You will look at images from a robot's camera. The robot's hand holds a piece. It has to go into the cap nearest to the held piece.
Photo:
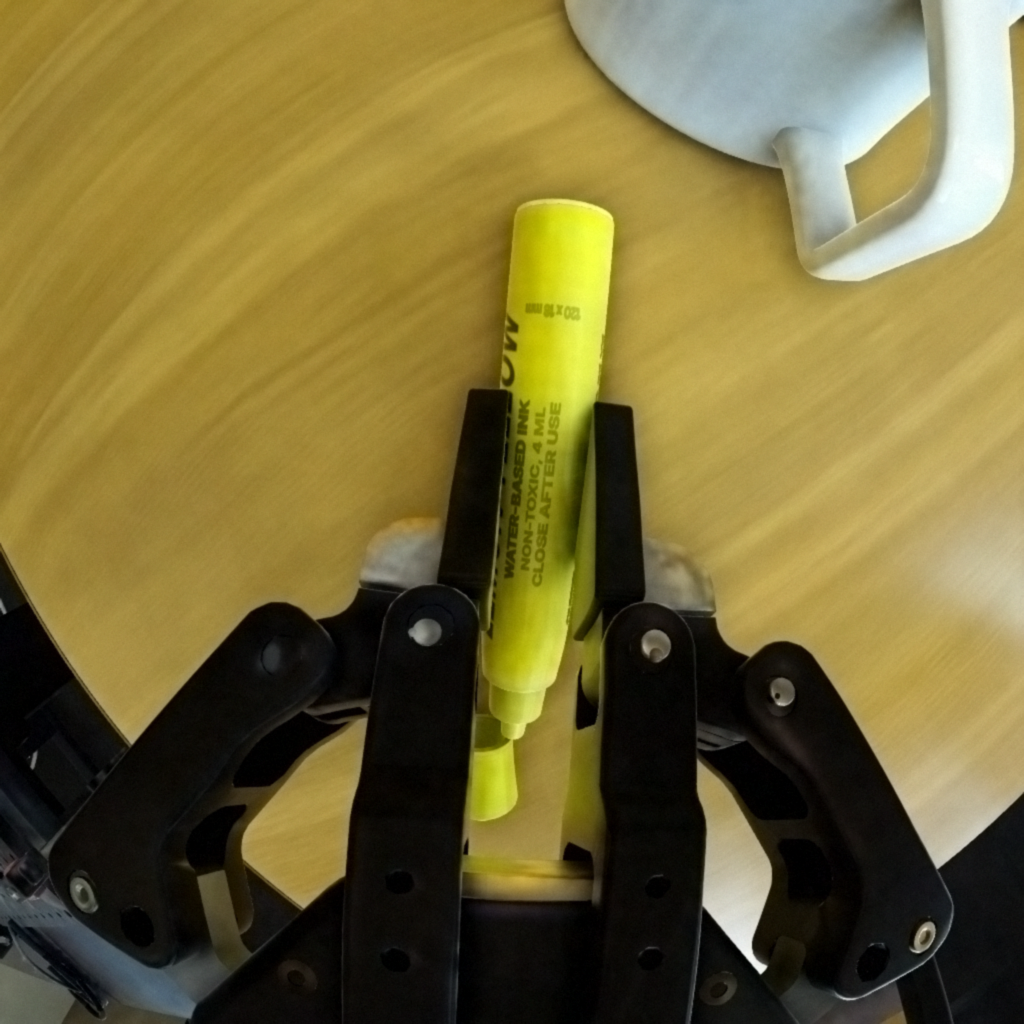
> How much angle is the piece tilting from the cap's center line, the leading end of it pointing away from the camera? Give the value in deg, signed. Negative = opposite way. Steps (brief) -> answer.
If it were straight, the piece would be seen about 52° from end-on
It's seen about 50° from end-on
Its back end leans 52 - 50 = 2° towards the camera, so its leading end points away from the camera
Answer: 2

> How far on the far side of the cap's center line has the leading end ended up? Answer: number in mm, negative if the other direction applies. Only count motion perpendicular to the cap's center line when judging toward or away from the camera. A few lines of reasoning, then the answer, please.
Leading end at [511, 738], cap at [480, 731]
Gap along the axis ≈ 0.6 mm
Pushed straight in, it lands at [511, 740]
Its miss has a component of 8.9 px towards the camera
Scale that way ≈ 2.5 px/mm
Offset = 8.9 / 2.5 = 3.6 mm
Answer: -3.6

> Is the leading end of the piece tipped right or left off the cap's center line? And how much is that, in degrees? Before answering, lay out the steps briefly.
Leading end at [511, 738]
50 mm back along its center line: [534, 536]
If it were straight, that would be at [514, 532]
The difference has a component of 18.9 px right
At about 5.13 px/mm, that's 18.9 / 5.13 = 3.7 mm
Its back end leans asin(3.7 / 50) = 4° that way, so its leading end points left
Answer: Left, 4°
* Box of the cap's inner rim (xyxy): [453, 716, 506, 748]
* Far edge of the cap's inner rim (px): [480, 716]
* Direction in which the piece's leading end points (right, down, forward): [-0.09, 0.96, 0.26]
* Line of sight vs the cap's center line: 53°
